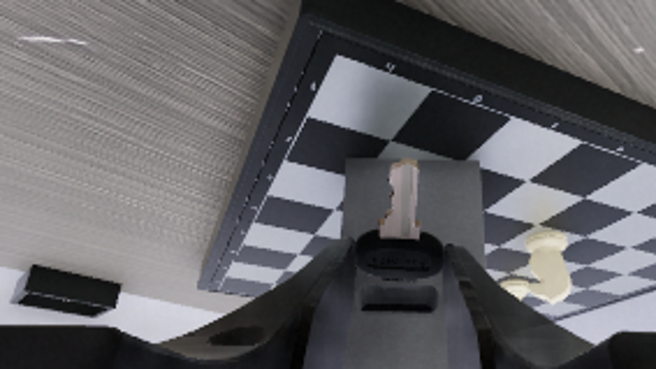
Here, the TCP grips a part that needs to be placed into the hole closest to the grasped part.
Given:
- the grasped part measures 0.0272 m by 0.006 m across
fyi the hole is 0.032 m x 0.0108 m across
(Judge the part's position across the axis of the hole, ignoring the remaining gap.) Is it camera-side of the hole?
Yes.
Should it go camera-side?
No.
